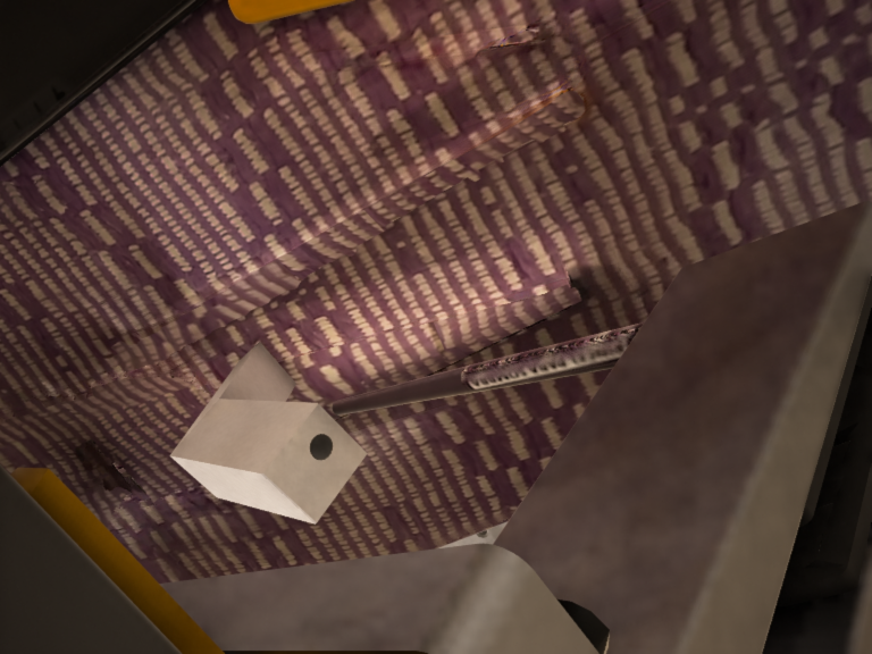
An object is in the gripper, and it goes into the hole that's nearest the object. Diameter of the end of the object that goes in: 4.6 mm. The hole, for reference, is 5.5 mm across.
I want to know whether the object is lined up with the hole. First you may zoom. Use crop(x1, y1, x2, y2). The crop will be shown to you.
crop(280, 310, 430, 460)
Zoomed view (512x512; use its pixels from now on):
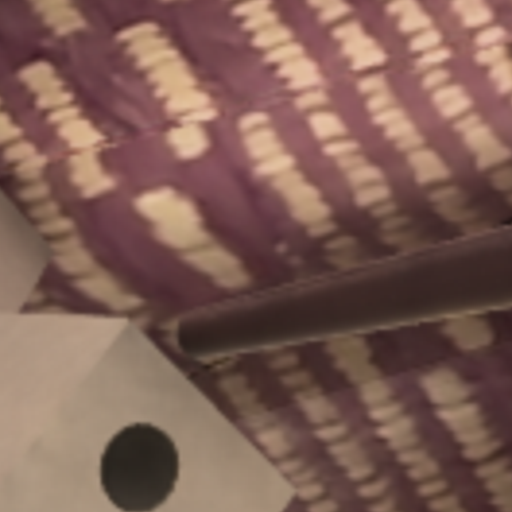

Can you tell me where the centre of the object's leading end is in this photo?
(189, 336)

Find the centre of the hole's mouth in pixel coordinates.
(139, 468)

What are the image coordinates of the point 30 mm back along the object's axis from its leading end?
(429, 283)

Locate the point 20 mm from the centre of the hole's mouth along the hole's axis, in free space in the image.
(297, 487)

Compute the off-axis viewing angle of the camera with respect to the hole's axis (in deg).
29 degrees

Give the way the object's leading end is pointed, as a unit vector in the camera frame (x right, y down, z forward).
[-0.57, 0.18, 0.80]

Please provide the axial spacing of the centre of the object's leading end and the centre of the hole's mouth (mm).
1 mm

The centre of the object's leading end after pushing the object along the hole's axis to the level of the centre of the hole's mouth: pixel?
(181, 335)

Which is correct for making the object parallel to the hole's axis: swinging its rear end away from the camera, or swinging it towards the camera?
Away

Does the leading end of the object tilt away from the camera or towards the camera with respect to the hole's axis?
Away

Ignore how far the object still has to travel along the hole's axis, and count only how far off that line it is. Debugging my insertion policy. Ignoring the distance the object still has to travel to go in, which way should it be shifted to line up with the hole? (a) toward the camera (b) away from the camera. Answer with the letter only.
a

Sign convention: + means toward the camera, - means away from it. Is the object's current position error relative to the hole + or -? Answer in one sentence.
The error is -.

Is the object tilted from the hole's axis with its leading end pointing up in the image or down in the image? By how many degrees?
Down, 7 degrees

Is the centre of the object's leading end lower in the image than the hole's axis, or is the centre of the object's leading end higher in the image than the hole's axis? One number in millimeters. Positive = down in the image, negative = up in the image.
-9

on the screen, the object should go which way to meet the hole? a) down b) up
a
